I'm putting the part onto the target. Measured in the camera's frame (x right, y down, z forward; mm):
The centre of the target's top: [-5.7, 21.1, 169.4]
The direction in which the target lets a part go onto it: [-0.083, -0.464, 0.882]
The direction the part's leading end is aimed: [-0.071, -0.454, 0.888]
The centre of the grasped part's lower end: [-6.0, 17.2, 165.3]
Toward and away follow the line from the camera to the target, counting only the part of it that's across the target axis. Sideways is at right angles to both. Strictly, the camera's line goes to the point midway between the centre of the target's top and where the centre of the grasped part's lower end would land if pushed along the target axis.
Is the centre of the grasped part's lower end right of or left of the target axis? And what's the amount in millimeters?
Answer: left, 0.1 mm

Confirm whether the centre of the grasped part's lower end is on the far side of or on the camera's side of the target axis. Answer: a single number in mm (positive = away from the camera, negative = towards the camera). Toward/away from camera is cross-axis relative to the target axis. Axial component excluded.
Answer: -5.3

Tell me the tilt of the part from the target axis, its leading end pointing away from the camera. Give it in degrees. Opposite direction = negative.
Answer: 0.7

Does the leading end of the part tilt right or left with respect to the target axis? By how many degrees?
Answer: right, 0.7 deg
